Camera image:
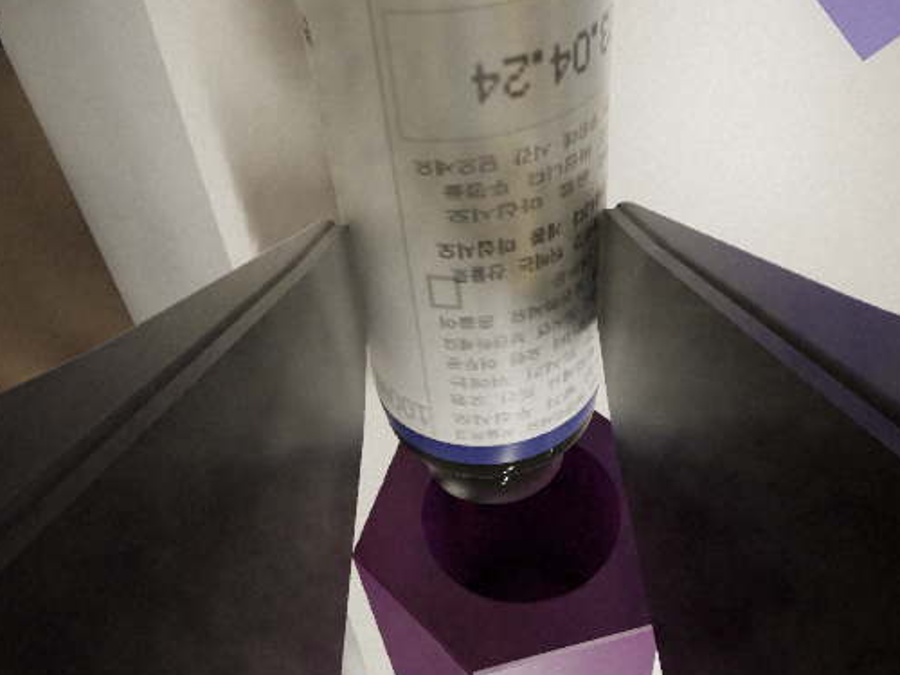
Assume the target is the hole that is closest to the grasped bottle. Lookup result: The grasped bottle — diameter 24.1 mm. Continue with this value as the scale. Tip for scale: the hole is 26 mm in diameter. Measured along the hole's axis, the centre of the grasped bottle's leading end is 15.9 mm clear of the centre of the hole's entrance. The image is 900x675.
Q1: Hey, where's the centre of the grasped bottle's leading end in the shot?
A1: x=494, y=449
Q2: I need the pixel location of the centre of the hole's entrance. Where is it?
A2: x=520, y=509
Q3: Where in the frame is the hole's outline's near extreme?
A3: x=529, y=602
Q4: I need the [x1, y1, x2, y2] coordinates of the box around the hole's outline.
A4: [421, 430, 620, 602]
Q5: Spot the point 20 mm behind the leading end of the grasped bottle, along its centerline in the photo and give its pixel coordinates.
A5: x=482, y=316
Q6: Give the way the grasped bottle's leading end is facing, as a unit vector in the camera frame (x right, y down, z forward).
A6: [0.09, 0.76, 0.65]
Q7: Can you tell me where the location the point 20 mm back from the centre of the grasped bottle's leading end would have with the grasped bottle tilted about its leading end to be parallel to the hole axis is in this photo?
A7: x=481, y=329
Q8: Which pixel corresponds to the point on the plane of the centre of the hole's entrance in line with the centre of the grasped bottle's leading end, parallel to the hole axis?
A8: x=502, y=522
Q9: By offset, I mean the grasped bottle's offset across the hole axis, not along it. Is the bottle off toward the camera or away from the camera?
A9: toward the camera
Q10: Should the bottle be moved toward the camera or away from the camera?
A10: away from the camera
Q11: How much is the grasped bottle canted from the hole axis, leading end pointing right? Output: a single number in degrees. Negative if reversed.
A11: -1
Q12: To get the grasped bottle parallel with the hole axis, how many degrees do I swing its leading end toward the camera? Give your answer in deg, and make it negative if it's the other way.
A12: -6
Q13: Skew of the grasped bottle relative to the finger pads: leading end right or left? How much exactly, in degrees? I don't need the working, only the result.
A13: 1° right
